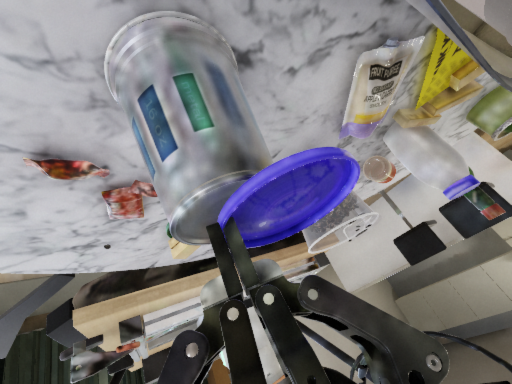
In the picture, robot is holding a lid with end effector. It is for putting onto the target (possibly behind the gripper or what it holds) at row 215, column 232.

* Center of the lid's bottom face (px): x=287, y=201
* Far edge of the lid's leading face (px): x=292, y=225
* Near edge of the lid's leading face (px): x=277, y=159
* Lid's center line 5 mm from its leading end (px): x=291, y=208
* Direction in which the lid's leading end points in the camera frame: [-0.39, -0.78, 0.49]
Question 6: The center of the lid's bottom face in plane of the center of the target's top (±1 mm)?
Yes
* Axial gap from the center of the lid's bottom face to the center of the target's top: 1 mm
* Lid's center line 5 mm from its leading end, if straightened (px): x=291, y=208
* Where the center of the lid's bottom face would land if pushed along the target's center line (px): x=286, y=200
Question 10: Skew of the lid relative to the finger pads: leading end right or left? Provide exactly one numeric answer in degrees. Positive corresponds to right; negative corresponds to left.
-1
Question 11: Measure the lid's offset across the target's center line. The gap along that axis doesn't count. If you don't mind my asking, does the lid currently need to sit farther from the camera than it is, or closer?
closer
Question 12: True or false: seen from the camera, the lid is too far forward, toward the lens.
False
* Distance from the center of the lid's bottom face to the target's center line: 34 mm
